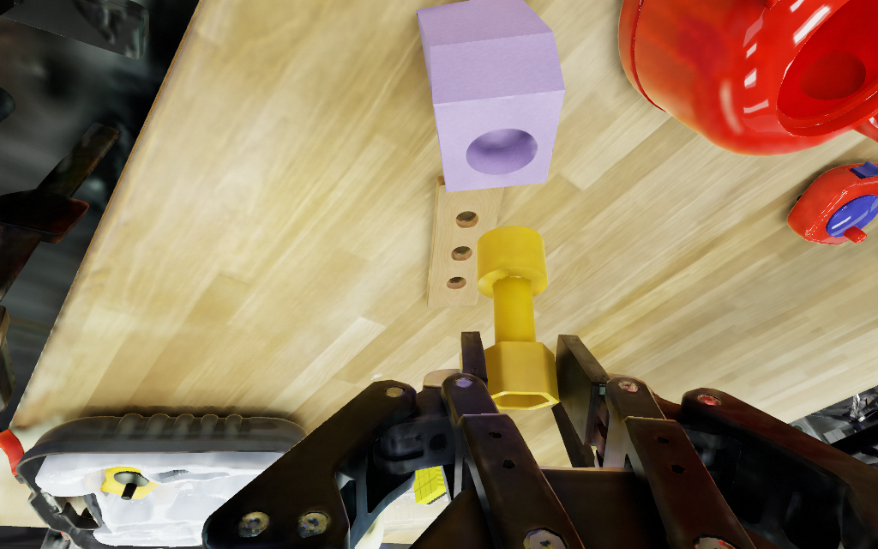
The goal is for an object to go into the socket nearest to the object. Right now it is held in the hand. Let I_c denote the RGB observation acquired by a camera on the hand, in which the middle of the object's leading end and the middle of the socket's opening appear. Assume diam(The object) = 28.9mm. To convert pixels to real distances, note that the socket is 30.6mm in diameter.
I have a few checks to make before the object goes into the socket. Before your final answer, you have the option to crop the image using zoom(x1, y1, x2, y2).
zoom(320, 90, 720, 490)
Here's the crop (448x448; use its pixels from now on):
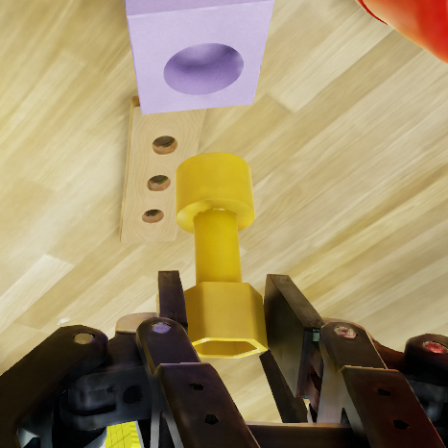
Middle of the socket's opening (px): (203, 70)
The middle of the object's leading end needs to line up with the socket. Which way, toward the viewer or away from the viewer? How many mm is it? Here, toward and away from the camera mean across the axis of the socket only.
15.9 mm toward
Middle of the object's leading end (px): (212, 173)
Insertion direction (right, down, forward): [-0.04, -0.92, 0.39]
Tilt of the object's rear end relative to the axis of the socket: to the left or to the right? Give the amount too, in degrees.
3° left
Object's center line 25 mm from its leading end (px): (215, 232)
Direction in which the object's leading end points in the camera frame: [0.03, -0.87, 0.49]
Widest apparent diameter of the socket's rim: 81 px
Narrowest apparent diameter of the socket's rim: 50 px
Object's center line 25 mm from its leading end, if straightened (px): (219, 235)
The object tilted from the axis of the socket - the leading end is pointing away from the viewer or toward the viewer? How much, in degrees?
7° away
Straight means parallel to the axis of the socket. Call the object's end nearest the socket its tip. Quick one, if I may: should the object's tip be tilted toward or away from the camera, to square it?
Toward
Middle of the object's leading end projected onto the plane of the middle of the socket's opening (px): (203, 95)
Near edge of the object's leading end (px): (209, 151)
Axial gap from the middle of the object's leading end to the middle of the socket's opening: 35.6 mm
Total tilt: 8°
